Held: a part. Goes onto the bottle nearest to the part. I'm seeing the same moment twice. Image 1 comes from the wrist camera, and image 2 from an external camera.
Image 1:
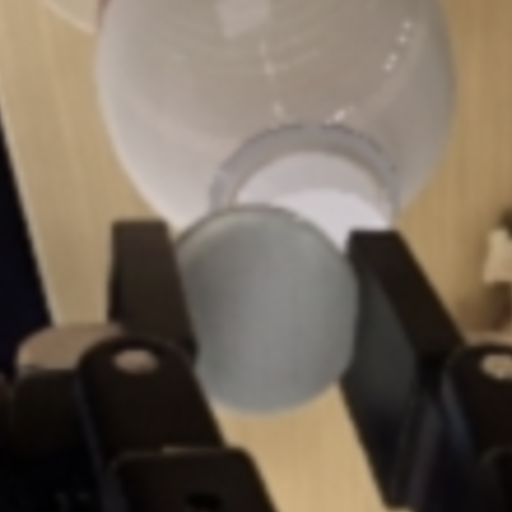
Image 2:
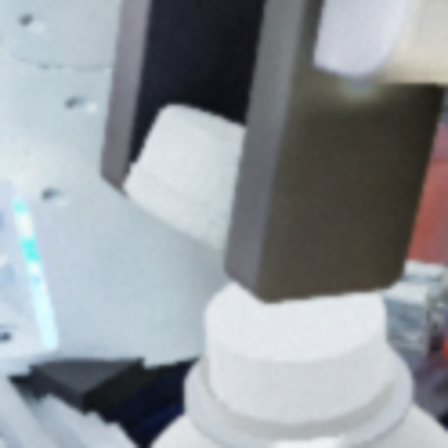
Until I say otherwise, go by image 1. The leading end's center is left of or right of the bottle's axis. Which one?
left

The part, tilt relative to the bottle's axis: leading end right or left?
left

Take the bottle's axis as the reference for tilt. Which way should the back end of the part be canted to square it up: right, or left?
It should be canted left.

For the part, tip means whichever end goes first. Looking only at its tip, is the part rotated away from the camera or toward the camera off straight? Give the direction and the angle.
Away from the camera, 30°

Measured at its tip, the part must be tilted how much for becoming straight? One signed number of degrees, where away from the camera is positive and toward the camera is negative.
-30°

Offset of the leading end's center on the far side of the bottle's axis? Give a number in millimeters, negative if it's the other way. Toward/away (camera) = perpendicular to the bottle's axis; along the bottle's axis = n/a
+0.5
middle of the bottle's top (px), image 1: (313, 252)
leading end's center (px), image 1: (250, 303)
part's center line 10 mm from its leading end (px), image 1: (262, 316)
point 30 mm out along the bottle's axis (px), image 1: (341, 400)
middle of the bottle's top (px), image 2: (294, 311)
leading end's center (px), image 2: (228, 231)
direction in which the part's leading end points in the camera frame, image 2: [-0.40, 0.89, 0.21]
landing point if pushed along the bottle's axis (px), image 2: (232, 288)
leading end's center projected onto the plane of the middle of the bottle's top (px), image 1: (245, 266)

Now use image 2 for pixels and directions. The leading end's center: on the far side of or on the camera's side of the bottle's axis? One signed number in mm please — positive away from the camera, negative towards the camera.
+6.4

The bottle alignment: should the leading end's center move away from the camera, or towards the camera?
towards
